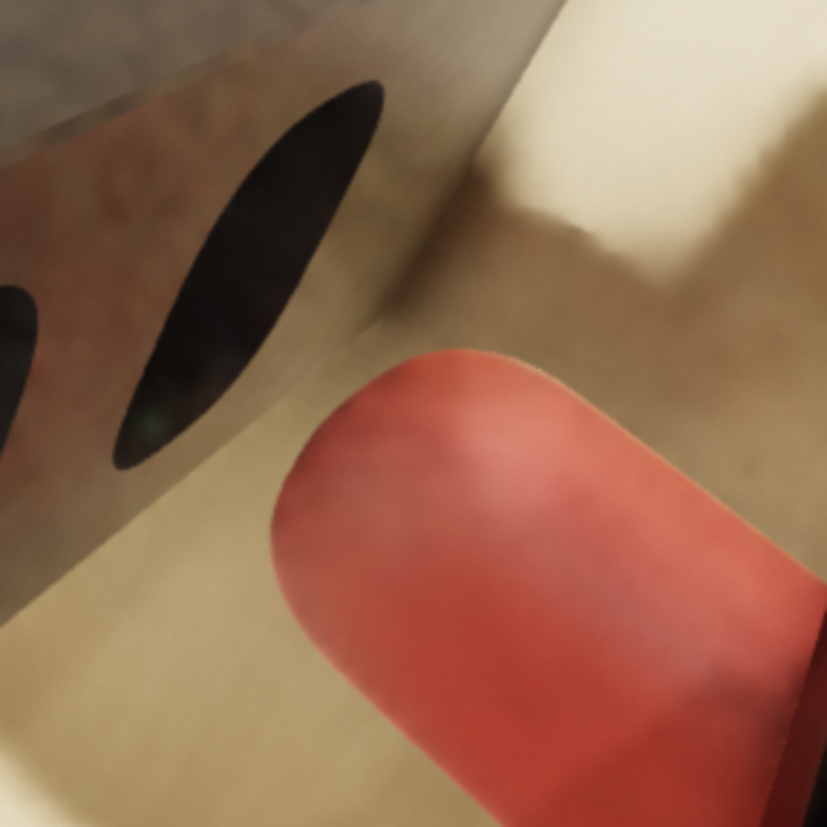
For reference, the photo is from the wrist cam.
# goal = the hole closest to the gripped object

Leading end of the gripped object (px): (324, 429)
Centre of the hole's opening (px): (245, 288)
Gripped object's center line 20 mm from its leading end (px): (497, 578)
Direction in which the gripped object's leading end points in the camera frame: [-0.76, -0.65, 0.02]
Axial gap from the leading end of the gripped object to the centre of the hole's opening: 10.9 mm
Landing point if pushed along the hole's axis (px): (227, 351)
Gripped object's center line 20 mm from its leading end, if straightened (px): (502, 572)
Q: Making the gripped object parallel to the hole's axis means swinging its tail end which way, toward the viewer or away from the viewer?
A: Away
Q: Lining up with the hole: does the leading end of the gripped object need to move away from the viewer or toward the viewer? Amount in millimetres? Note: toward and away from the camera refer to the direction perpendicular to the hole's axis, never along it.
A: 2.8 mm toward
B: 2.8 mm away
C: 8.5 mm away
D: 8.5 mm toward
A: D
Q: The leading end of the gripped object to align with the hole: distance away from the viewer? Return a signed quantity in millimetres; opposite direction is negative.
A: -8.5
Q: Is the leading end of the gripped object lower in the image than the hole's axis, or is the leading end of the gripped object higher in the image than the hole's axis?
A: Lower
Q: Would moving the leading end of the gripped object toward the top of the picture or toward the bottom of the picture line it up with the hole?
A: Up
